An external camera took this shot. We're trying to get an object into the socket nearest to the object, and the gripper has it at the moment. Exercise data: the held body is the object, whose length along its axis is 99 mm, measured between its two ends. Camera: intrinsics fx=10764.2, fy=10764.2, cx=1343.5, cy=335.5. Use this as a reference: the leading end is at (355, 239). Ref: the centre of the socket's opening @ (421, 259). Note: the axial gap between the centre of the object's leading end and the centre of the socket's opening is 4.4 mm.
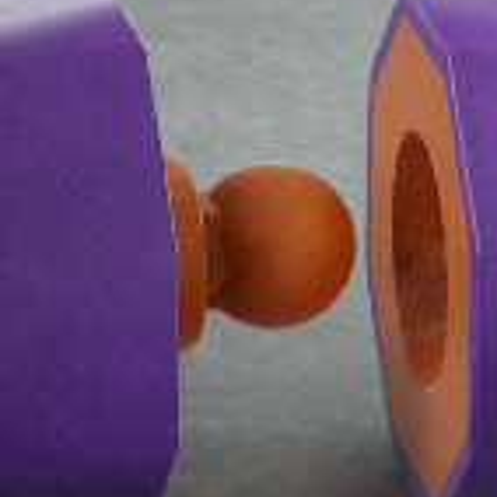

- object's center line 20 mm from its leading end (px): (53, 262)
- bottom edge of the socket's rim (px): (430, 386)
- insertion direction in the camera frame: [0.96, -0.07, 0.28]
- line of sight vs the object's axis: 79°
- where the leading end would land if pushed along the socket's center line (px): (420, 234)
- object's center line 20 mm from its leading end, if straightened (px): (53, 261)
